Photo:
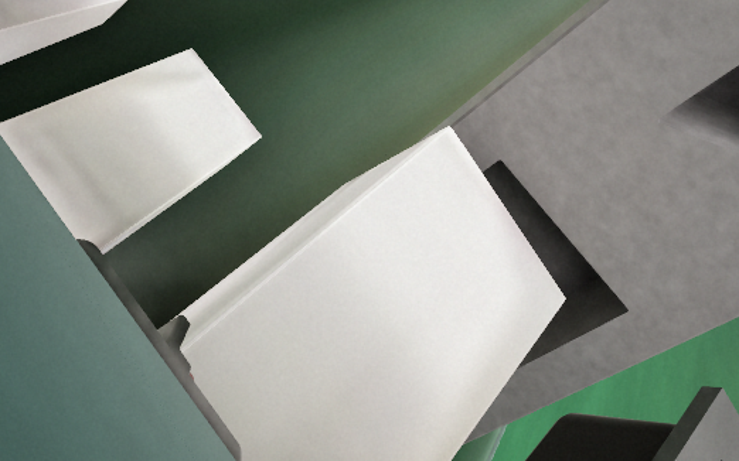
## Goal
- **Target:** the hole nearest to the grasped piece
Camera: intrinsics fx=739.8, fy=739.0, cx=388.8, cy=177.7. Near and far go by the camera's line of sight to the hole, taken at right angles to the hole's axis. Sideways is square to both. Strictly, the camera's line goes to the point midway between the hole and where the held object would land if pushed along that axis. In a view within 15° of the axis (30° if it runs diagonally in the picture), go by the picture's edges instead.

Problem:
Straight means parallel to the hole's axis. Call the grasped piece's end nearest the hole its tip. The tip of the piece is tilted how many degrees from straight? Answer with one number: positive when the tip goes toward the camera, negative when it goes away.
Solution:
+13°

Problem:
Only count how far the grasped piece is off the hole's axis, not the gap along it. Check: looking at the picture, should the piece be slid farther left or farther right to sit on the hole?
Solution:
Farther right

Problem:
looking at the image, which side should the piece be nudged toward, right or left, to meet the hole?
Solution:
right

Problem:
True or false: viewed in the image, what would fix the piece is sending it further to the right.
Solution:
True

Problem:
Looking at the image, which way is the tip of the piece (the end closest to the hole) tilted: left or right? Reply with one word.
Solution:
right

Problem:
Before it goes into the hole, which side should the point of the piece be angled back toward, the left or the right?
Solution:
It should be angled back toward the left.

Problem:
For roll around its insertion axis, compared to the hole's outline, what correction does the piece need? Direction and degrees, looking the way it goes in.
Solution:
Counterclockwise 7°

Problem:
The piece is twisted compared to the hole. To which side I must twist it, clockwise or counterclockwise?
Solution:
Counterclockwise

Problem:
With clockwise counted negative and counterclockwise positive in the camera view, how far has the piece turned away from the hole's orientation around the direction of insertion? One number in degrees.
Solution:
-7°

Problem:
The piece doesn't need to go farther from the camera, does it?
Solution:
Yes, it does.

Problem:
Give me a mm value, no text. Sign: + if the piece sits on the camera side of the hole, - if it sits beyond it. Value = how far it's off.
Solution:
8
